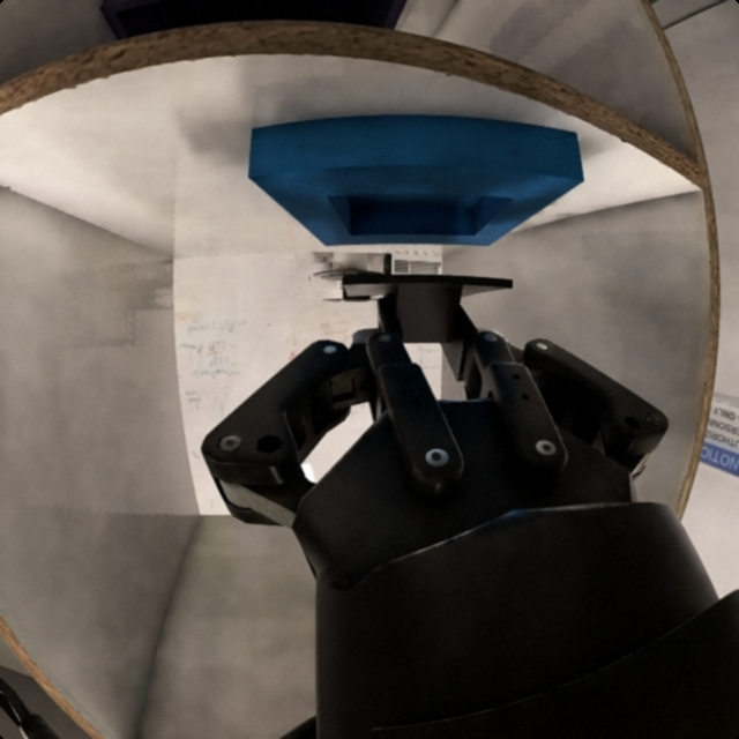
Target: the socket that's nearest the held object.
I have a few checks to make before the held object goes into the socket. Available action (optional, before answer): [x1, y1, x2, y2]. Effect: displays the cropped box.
[270, 120, 610, 460]
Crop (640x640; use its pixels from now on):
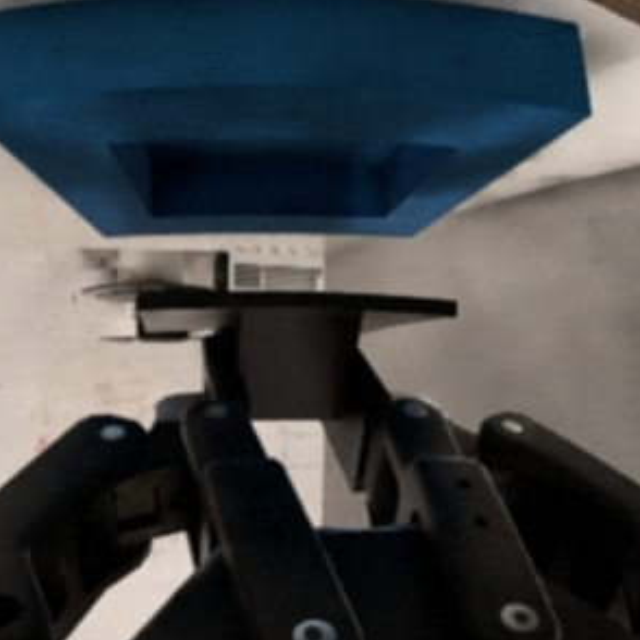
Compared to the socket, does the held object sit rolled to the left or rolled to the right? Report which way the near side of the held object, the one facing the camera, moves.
Right
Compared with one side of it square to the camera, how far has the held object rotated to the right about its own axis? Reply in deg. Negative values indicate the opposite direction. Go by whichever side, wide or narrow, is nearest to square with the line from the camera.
10
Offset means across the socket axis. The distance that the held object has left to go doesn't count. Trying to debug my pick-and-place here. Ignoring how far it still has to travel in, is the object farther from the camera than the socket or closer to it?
Farther
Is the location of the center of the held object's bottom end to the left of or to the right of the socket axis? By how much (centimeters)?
0.04 cm left
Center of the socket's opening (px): (276, 184)
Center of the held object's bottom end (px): (276, 305)
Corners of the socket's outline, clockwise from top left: (106, 143), (459, 147), (385, 218), (151, 217)
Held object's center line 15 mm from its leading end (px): (277, 365)
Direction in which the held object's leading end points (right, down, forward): [-0.01, -0.99, -0.14]
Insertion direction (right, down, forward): [-0.01, -0.99, -0.16]
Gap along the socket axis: 2.82 cm
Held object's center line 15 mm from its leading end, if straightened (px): (277, 365)
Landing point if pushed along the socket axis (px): (274, 194)
